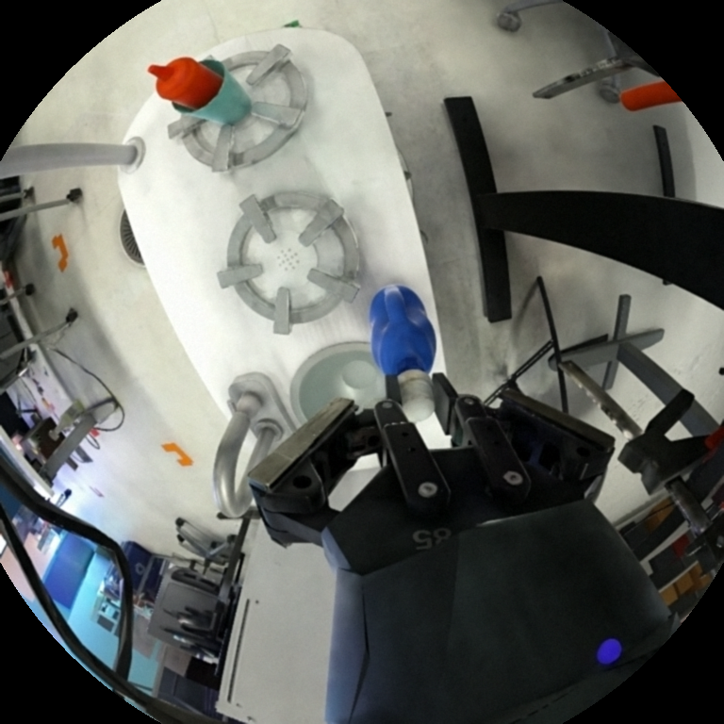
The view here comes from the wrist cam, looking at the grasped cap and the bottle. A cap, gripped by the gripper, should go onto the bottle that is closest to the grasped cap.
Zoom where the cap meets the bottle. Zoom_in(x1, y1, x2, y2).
zoom_in(350, 310, 450, 410)
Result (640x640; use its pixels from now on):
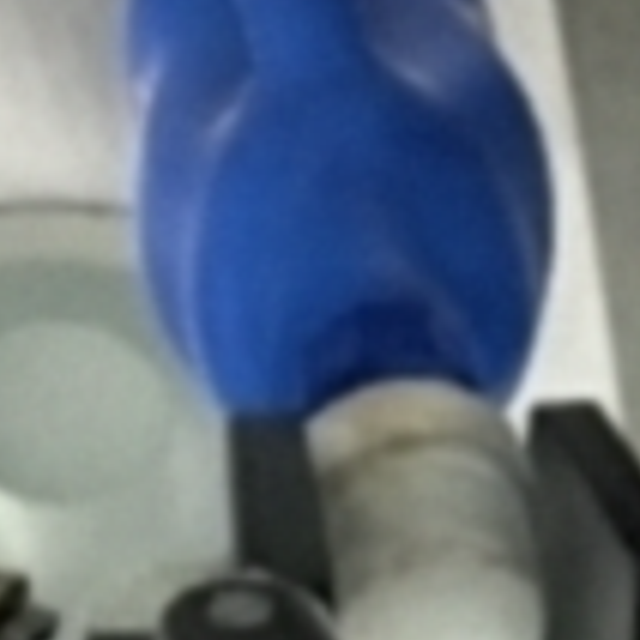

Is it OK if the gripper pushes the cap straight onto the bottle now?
Not yet. Shift the cap 2.2 mm farther from the camera. Then guide it straight on.

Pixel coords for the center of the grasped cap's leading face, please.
(403,485)

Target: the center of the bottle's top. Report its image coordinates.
(390,419)

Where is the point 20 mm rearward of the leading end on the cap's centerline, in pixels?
(432,613)

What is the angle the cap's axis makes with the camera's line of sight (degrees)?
35.9°

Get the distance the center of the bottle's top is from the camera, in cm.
19.3 cm

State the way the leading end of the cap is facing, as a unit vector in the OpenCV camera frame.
[0.01, -0.50, 0.87]

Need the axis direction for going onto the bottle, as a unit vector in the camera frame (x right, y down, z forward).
[0.02, -0.50, 0.86]

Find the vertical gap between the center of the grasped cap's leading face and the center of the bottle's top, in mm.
15.0 mm

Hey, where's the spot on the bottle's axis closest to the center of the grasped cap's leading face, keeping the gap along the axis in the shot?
(408,502)

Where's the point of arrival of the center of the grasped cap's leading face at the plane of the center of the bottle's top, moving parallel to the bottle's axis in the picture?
(385,402)

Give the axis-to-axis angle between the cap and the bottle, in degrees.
0.6°
